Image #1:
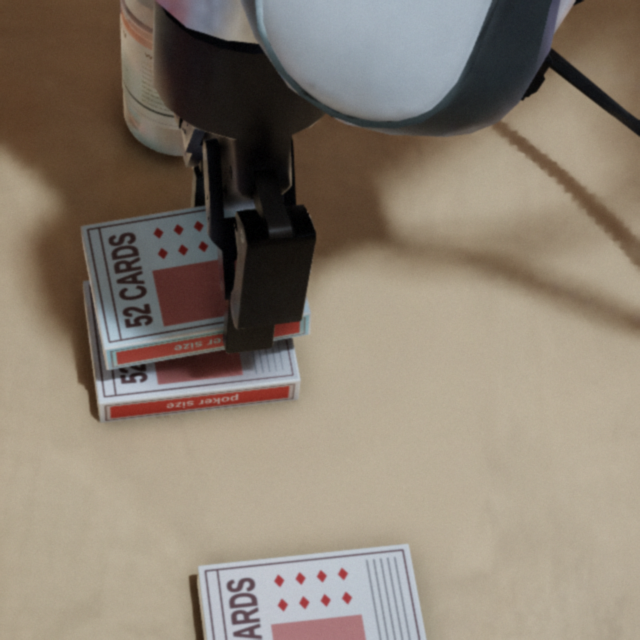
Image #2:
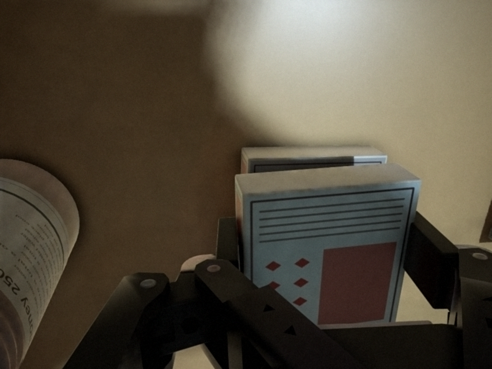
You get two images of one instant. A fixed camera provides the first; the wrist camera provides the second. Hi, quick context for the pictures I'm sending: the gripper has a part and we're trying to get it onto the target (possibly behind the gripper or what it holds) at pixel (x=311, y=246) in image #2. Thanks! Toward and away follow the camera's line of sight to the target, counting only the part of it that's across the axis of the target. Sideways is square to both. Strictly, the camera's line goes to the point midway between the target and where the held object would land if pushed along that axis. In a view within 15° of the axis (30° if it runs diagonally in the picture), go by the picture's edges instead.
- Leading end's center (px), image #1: (195, 291)
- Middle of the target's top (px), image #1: (190, 329)
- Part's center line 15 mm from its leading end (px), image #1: (194, 272)
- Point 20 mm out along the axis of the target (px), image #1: (190, 305)
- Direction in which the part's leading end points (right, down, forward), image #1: [-0.02, 0.53, 0.85]
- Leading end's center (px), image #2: (311, 264)
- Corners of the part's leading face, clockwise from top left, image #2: (234, 173), (397, 161), (370, 334), (238, 352)
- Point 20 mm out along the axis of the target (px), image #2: (326, 269)
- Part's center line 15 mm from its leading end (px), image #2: (323, 286)
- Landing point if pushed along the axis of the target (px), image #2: (297, 241)
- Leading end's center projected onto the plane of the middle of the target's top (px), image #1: (195, 315)
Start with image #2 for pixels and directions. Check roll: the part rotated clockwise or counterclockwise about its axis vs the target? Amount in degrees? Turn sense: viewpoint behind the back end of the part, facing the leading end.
Counterclockwise, 3°
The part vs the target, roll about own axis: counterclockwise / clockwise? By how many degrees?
Counterclockwise, 3°
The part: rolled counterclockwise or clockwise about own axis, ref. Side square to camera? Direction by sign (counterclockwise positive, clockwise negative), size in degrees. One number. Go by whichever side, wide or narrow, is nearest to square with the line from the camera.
-27
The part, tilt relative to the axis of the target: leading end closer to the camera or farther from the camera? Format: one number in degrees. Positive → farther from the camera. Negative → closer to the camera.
-2
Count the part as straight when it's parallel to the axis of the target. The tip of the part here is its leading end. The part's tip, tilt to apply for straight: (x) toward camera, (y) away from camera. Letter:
y
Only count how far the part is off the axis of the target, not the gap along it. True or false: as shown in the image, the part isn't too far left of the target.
False
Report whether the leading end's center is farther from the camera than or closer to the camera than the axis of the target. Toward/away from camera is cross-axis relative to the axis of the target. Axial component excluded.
Closer
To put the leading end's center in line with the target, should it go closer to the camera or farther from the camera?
Farther
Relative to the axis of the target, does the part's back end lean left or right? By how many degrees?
Left, 1°
